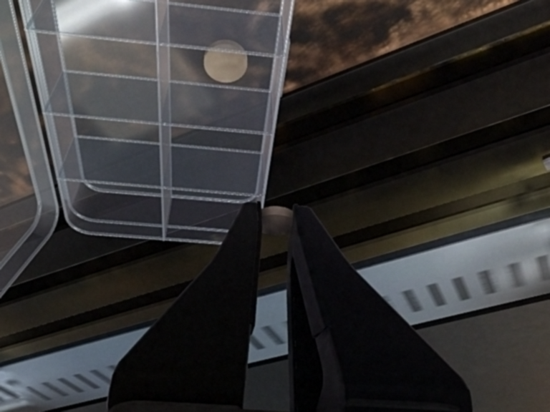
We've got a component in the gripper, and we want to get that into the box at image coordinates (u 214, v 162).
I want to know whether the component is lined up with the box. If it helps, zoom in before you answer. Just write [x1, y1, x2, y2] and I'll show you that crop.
[60, 40, 400, 380]
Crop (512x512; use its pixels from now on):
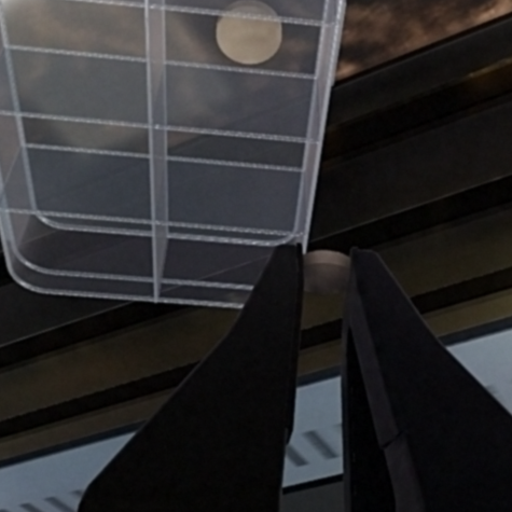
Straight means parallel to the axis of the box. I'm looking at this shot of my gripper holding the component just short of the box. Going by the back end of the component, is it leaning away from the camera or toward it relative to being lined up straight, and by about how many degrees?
Away from the camera, 13°
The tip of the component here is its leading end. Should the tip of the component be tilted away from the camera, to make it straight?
Yes
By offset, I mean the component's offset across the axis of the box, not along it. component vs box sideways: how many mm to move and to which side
18 mm, left
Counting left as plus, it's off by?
-18 mm
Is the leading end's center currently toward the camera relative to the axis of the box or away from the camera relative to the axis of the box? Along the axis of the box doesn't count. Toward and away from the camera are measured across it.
away
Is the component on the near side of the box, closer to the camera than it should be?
No
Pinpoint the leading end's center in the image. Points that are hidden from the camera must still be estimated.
(324, 260)
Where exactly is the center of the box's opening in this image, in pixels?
(232, 183)
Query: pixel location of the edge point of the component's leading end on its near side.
(326, 244)
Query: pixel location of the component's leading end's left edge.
(291, 259)
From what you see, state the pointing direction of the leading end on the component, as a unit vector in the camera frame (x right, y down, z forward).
[0.02, -0.87, 0.49]
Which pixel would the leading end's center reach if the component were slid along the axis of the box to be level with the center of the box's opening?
(324, 201)
